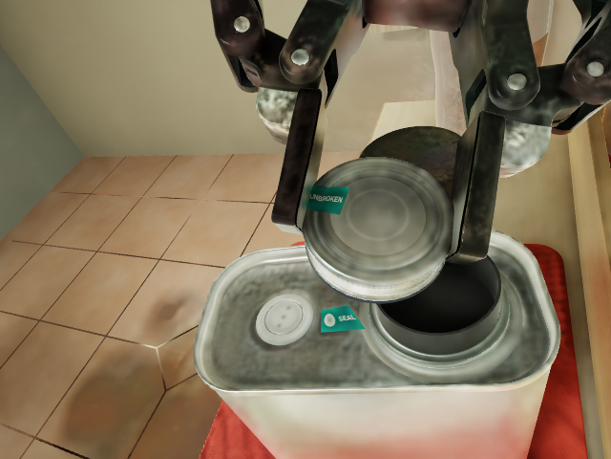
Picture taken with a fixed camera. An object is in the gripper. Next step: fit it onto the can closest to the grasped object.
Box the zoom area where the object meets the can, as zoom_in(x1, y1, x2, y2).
zoom_in(200, 70, 580, 450)
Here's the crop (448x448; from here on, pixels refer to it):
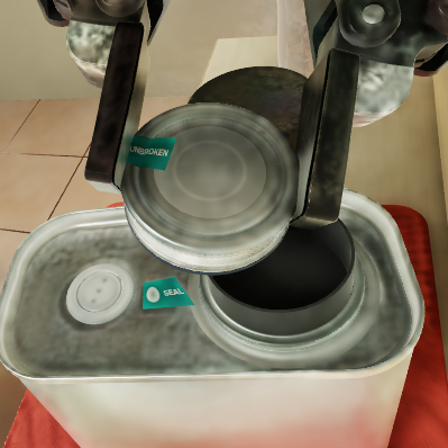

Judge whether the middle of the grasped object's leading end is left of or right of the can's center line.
left

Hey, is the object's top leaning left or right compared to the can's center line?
right

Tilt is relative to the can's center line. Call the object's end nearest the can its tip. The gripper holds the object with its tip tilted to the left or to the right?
The tip is tilted to the left.

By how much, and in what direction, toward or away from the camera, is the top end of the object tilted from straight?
13.0° toward the camera

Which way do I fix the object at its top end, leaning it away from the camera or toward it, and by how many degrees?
Away from the camera, 13.0°

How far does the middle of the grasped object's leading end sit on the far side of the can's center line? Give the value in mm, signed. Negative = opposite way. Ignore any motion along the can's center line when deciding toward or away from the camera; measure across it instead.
8
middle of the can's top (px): (275, 248)
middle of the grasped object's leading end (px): (206, 197)
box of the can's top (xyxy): [202, 194, 355, 312]
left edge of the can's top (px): (201, 257)
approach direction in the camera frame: [0.25, 0.69, 0.68]
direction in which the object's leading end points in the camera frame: [0.08, 0.53, 0.84]
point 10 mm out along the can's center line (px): (273, 223)

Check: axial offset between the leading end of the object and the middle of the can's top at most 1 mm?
no
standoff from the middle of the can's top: 15 mm
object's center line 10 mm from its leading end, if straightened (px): (200, 170)
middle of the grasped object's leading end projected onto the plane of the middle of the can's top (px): (214, 234)
